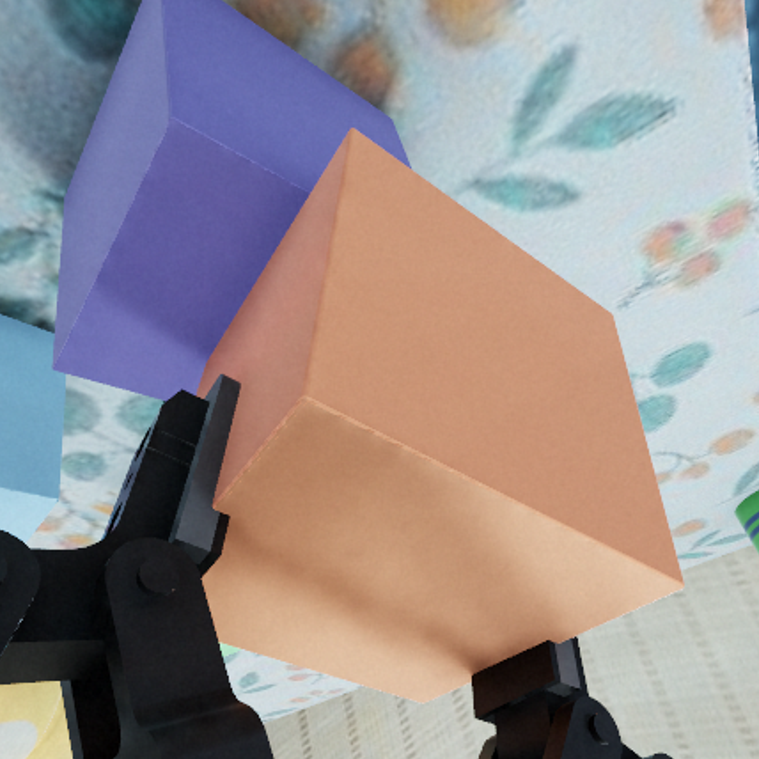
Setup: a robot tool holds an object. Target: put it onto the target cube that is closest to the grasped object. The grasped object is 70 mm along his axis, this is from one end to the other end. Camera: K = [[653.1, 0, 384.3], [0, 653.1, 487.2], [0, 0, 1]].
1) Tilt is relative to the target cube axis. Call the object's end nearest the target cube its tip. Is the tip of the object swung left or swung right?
It's swung right.

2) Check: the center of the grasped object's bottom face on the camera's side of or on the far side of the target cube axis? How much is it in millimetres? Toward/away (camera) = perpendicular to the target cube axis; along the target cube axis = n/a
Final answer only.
Far side, 3.6 mm

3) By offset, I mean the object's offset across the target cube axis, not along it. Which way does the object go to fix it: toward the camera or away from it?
Toward the camera, 3.6 mm.

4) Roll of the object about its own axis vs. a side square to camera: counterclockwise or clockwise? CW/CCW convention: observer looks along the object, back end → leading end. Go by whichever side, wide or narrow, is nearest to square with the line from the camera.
Clockwise

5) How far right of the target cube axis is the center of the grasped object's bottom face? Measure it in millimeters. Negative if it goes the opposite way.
33.0

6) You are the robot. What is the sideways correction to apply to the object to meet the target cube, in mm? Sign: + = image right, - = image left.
-33.0 mm

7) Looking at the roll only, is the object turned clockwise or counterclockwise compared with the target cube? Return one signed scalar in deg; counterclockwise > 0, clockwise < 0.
4

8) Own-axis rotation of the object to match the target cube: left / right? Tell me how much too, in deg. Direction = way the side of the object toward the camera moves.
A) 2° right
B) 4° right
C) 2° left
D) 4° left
B

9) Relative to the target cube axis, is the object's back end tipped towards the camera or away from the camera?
Towards

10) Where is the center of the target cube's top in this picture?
(253, 321)

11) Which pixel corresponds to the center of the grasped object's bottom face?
(398, 339)

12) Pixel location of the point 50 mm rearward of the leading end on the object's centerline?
(388, 508)

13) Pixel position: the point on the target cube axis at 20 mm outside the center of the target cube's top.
(262, 383)

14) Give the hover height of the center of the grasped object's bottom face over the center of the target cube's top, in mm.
12.5 mm

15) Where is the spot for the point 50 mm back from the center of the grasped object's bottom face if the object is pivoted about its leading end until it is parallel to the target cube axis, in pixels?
(453, 518)

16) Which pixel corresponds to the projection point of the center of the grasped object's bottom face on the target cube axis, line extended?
(259, 359)

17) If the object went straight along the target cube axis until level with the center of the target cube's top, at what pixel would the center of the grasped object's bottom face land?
(387, 304)
